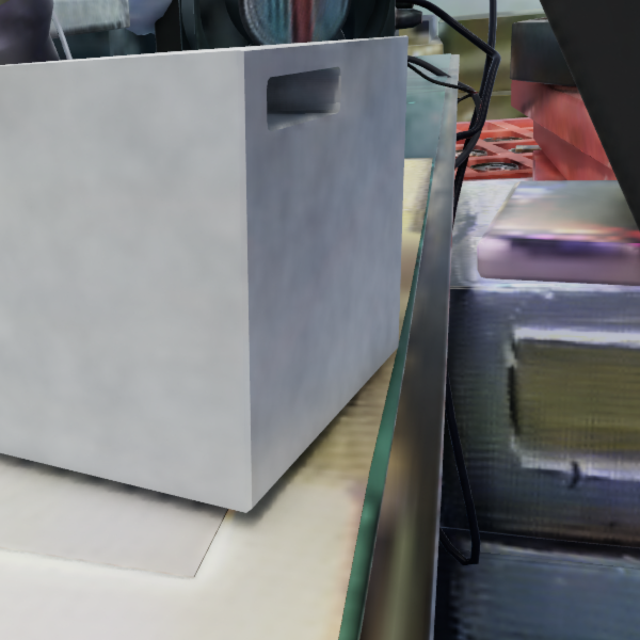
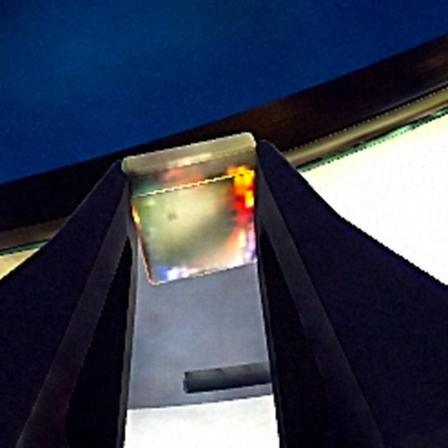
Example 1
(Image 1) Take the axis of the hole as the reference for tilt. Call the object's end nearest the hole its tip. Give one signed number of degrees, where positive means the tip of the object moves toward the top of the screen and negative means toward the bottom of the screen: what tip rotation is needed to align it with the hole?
2
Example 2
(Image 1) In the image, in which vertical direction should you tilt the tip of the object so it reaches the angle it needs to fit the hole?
Up
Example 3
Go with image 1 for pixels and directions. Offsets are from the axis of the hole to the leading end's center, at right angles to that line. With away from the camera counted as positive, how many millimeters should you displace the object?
-7.1 mm
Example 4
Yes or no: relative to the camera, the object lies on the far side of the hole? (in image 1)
Yes
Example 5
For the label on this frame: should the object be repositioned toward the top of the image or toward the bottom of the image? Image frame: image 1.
Top
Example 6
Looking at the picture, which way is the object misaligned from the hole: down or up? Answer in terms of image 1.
Down
